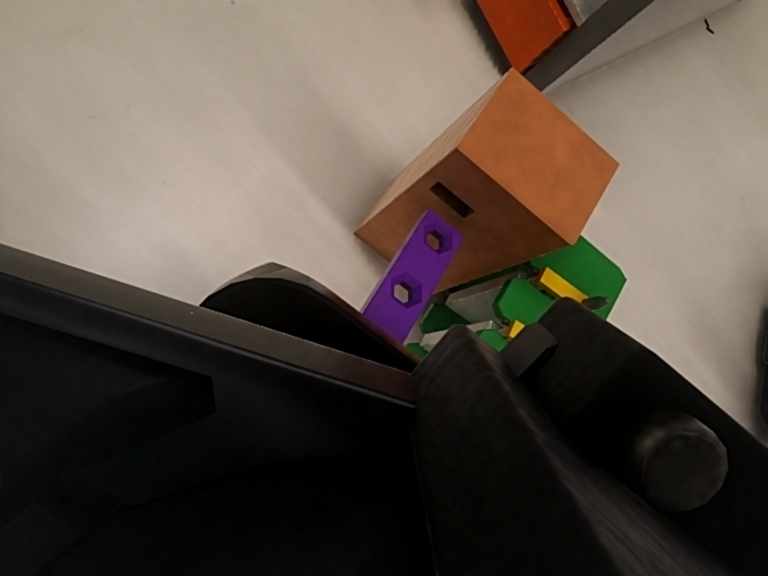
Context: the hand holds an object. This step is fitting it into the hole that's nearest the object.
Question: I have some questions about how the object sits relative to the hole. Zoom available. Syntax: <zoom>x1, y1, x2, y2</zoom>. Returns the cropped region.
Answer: <zoom>310, 130, 520, 340</zoom>
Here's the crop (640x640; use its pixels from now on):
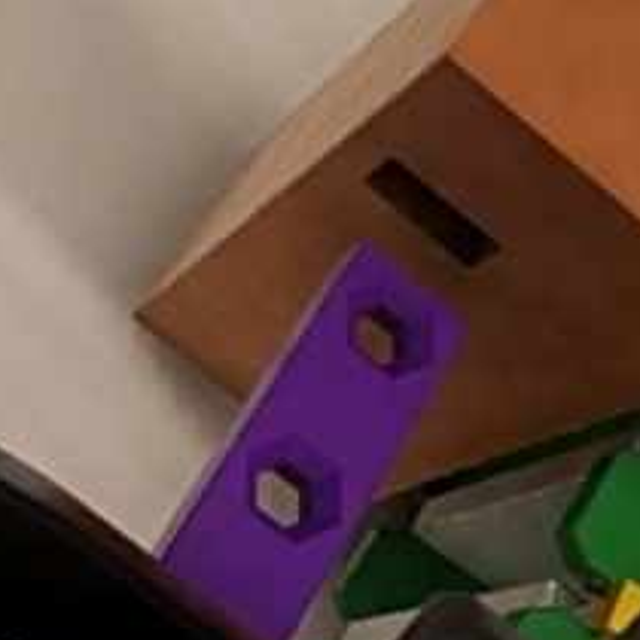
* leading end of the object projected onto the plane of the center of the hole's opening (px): (442, 233)
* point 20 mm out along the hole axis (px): (312, 390)
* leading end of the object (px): (401, 295)
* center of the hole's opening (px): (431, 214)
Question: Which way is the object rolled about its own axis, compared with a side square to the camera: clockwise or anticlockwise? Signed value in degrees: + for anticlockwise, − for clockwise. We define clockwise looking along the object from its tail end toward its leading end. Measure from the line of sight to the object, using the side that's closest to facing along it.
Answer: -12
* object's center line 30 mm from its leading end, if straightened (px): (216, 572)
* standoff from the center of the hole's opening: 7.2 mm
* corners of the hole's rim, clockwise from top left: (360, 180), (392, 156), (504, 249), (469, 269)
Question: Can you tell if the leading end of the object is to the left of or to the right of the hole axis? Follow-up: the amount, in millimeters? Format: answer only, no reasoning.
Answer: right, 1.7 mm
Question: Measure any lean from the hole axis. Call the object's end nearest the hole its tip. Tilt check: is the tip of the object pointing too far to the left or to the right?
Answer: left
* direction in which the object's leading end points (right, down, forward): [0.47, -0.75, 0.47]
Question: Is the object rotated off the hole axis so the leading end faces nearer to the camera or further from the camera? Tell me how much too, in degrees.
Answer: further, 10 degrees
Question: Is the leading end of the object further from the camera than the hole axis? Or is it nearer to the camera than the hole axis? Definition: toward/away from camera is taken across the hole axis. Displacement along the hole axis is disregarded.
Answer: further
